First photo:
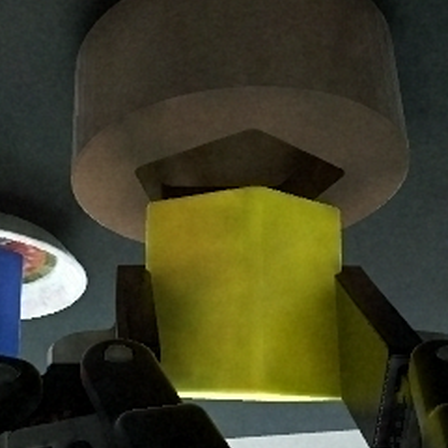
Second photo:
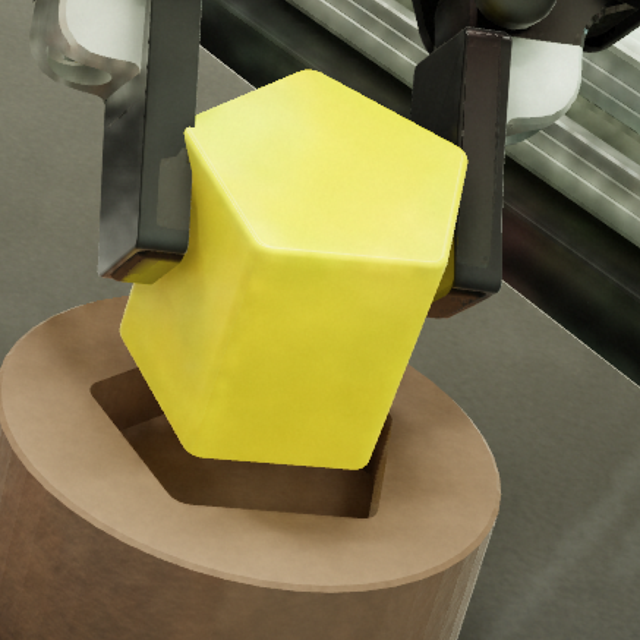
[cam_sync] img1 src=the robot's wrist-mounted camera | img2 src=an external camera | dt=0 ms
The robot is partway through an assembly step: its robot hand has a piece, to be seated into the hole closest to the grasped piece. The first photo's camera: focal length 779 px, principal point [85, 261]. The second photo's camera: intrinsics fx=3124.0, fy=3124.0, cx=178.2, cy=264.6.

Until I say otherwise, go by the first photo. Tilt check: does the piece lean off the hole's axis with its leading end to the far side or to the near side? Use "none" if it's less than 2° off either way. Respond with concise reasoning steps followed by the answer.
If it were straight, the piece would be seen about 63° from end-on
It's seen about 75° from end-on
Its back end leans 75 - 63 = 12° to the far side, so its leading end points to the near side
Answer: Near side
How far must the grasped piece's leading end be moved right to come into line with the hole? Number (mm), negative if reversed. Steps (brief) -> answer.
Leading end at [238, 213], hole at [234, 187]
Gap along the axis ≈ 7.8 mm
Pushed straight in, it lands at [236, 181]
Its miss has a component of 2.4 px right
Scale that way ≈ 4.56 px/mm
Offset = 2.4 / 4.56 = 0.5 mm
Answer: -0.5
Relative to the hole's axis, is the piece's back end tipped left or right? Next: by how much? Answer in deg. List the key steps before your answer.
Leading end at [238, 213]
30 mm back along its center line: [238, 351]
If it were straight, that would be at [245, 345]
The difference has a component of 7.3 px left
At about 4.93 px/mm, that's 7.3 / 4.93 = 1.5 mm
Its back end leans asin(1.5 / 30) = 3° that way, so its leading end points right
Answer: 3° left
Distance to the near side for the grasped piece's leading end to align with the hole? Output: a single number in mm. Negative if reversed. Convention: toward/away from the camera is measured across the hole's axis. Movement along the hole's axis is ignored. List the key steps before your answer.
The first photo: leading end at [238, 213], hole at [234, 187]
The second photo: leading end at [260, 375], hole at [250, 430]
Let g be the gap along the axis, d the offset away from the first photo's camera, and s the offset to the right in the first photo
s ≈ 0.5 mm
In the first photo it looks 5.7 mm out along the axis: 0.88 g + 0.48 d = 5.7
In the second photo it looks 7.9 mm out along the axis: 0.85 g - 0.46 d + 0.26 s = 7.9
Solving: g = 7.8 mm, d = -2.5 mm
Answer: -2.5
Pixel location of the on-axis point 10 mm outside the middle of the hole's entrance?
[236, 227]
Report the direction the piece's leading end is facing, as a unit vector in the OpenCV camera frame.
[0.04, -0.98, 0.20]
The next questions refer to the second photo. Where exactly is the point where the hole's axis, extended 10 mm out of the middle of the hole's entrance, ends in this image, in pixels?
[266, 371]
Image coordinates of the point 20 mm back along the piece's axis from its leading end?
[296, 273]
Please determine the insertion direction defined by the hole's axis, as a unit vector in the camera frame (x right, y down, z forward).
[-0.21, 0.85, 0.49]
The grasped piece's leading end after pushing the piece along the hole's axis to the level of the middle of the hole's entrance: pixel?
[248, 420]
